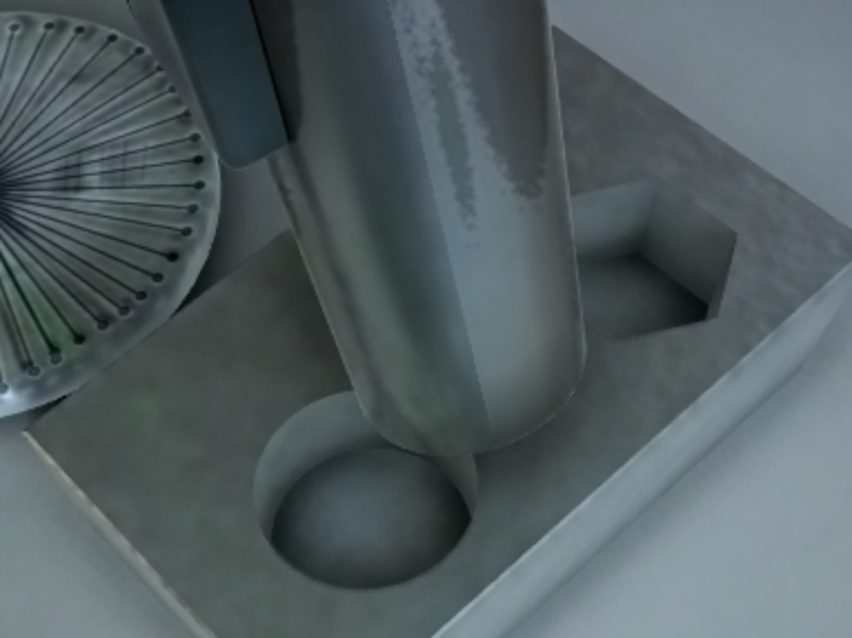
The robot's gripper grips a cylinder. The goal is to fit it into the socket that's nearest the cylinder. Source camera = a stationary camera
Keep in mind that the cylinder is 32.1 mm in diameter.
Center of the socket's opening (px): x=364, y=485
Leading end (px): x=469, y=369
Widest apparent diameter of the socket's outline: 225 px
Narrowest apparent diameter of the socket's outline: 198 px
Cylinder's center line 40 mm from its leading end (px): x=402, y=99
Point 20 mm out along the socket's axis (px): x=354, y=411
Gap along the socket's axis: 12 mm
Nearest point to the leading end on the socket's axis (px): x=359, y=445
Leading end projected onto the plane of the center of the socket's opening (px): x=466, y=414
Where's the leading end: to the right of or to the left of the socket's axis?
Right
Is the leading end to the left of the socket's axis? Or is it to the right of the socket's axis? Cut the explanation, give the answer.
Right
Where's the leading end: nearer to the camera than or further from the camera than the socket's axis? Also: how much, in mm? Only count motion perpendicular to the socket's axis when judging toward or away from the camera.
Further, 11 mm
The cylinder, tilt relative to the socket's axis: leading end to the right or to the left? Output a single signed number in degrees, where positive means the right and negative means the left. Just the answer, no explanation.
11.8
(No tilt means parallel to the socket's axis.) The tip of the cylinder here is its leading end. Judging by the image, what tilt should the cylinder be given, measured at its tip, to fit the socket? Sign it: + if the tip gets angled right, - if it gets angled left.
-11.8°
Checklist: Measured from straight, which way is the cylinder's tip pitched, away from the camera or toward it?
The tip is pitched 11.2° toward the camera.
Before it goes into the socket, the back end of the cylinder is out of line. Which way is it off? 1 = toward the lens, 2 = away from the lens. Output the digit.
2
